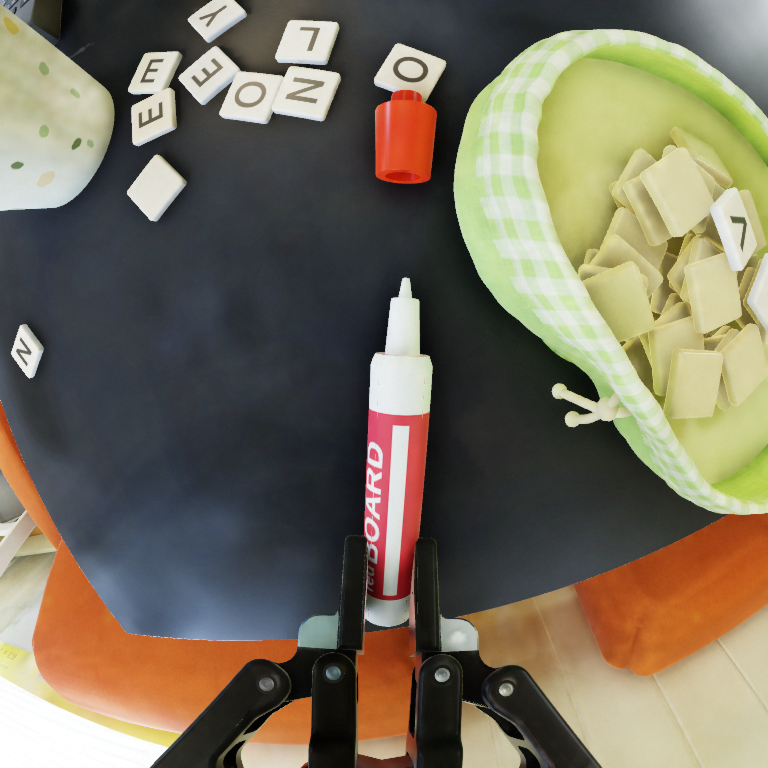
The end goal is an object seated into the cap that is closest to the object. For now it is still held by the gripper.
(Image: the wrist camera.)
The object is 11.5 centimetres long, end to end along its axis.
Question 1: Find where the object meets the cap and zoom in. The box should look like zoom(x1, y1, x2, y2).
zoom(240, 130, 520, 410)
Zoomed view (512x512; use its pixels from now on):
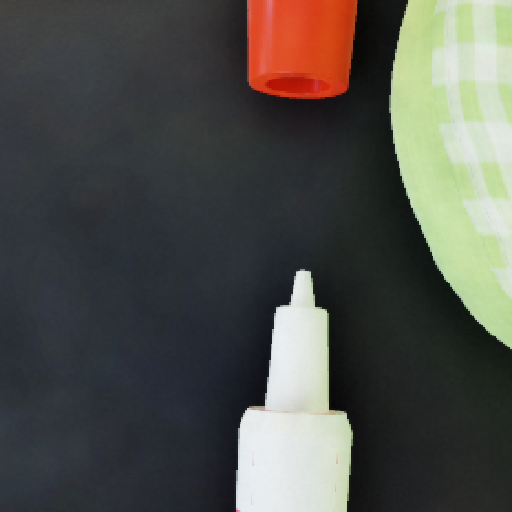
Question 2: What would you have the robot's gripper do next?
Swing the object's tail end 6.7 degrees farther from the camera, pivoting on its leading end. Shift the object 2.3 mm left and 2.4 mm farther from the camera. Then push it straight in.
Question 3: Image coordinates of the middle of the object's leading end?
(303, 270)
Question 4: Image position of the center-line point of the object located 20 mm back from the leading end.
(297, 396)
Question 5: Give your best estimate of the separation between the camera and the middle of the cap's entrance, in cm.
12.1 cm
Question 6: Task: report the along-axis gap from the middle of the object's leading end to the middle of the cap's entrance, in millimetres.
30.8
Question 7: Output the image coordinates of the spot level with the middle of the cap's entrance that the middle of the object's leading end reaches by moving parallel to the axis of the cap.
(313, 82)
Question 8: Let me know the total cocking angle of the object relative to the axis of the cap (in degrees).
6.7
